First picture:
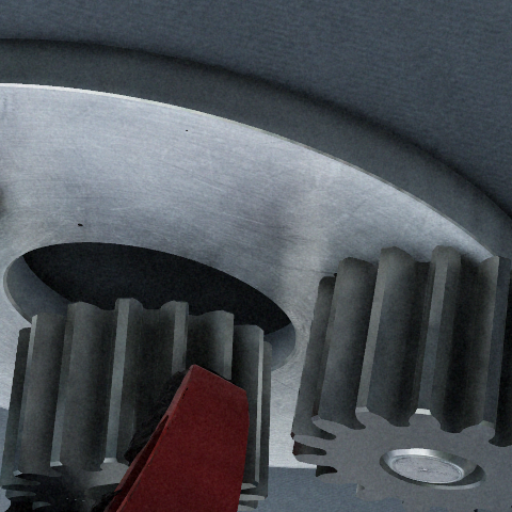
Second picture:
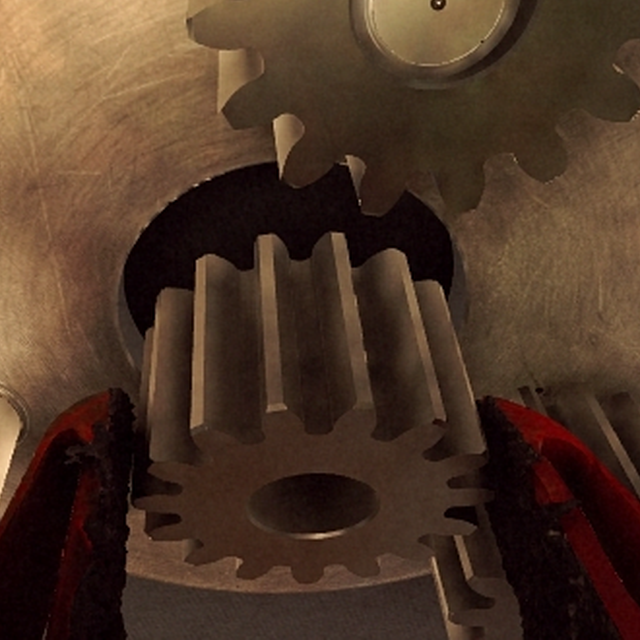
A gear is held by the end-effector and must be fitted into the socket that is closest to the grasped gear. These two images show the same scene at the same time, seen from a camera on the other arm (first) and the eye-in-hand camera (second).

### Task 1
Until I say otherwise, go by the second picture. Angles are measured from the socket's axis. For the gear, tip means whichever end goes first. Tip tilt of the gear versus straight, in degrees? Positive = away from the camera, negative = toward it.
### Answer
-10°
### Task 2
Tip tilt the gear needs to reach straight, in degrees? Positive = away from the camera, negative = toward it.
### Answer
+10°
